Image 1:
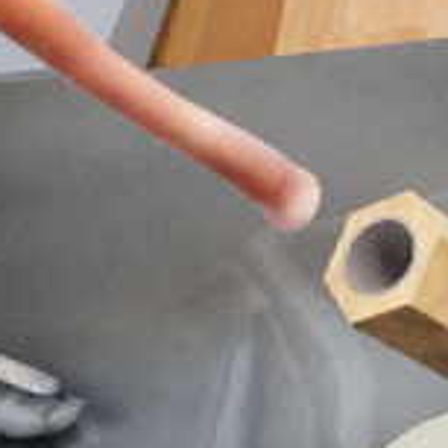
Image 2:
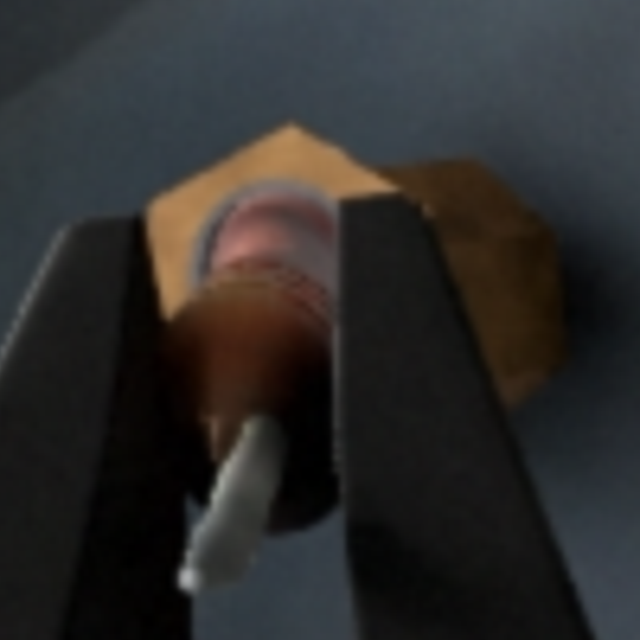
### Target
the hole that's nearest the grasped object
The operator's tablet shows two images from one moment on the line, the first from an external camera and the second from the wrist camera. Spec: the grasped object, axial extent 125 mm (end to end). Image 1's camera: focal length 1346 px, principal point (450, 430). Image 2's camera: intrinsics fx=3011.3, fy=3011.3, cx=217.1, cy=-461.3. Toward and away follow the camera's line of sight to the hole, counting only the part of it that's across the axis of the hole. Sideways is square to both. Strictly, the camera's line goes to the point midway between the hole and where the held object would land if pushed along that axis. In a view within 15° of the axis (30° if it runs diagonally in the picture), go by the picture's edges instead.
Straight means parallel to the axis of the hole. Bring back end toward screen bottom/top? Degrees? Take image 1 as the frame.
Toward screen bottom, 2.9°
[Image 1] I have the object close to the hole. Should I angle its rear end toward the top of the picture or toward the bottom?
Bottom
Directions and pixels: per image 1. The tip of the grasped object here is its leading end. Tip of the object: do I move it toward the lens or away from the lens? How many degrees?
Away from the lens, 7.2°
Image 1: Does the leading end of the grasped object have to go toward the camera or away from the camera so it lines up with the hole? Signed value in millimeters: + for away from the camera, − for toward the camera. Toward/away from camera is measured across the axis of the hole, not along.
-0.3
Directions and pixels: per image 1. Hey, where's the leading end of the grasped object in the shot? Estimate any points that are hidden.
(300, 207)
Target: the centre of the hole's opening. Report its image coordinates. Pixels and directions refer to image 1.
(379, 257)
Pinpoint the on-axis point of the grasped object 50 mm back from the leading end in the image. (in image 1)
(33, 15)
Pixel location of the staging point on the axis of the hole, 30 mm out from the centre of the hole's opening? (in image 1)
(256, 179)
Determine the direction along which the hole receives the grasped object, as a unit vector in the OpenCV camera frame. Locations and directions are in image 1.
[0.58, 0.29, 0.76]
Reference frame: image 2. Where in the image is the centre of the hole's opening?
(289, 288)
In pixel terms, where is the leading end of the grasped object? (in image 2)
(290, 272)
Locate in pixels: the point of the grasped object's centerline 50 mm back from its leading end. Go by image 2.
(278, 332)
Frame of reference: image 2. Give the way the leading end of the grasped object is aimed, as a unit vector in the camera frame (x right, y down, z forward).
[0.04, 0.18, 0.98]
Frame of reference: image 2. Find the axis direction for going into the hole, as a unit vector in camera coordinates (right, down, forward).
[0.02, 0.31, 0.95]
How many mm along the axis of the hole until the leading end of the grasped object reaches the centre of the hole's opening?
19.7 mm
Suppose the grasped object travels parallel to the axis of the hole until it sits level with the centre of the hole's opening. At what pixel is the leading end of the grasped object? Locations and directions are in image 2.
(290, 291)
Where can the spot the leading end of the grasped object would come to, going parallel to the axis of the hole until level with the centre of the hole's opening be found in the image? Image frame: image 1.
(378, 256)
